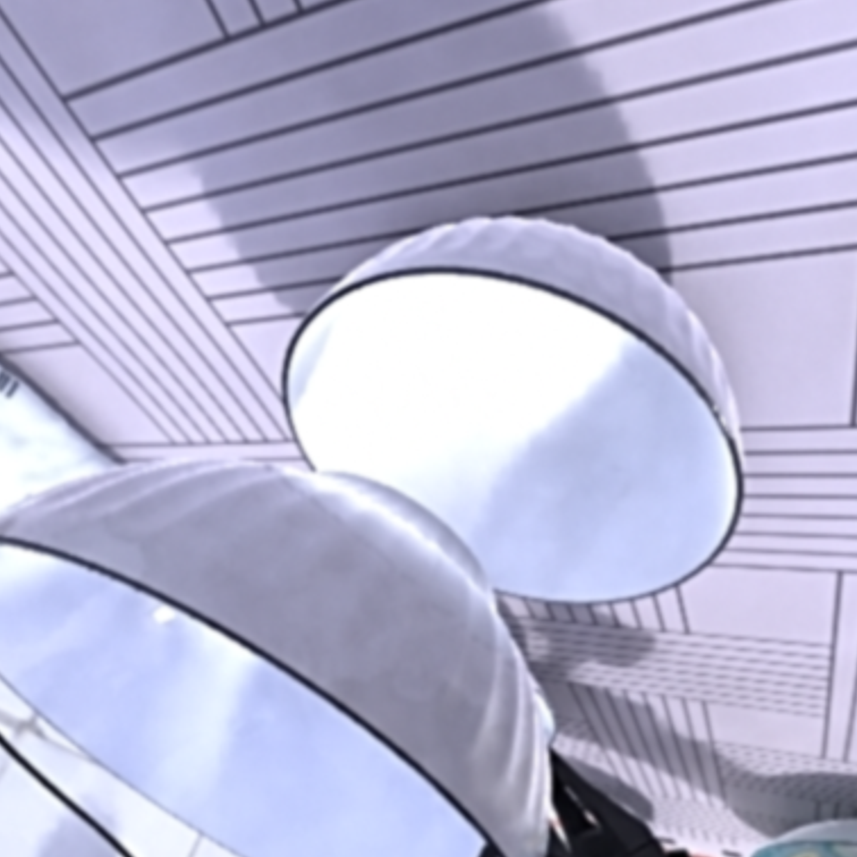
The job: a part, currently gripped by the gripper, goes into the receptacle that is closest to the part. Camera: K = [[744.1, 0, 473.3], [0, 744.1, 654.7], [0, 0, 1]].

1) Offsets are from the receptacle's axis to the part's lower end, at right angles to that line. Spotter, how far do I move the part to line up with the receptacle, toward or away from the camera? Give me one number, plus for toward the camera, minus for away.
-7.5 mm

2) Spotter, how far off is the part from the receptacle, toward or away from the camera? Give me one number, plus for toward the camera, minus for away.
+7.5 mm

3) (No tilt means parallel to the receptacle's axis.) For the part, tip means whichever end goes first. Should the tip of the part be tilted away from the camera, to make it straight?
No

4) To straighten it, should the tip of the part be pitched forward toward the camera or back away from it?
The tip should be pitched forward toward the camera.

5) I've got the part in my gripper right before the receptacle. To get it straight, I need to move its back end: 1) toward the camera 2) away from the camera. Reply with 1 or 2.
2

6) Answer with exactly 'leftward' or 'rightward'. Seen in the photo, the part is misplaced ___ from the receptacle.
leftward

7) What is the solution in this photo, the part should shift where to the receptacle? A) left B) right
B

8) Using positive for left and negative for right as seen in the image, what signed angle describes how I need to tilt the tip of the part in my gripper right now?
10°

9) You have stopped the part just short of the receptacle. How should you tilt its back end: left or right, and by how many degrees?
Right, 10°
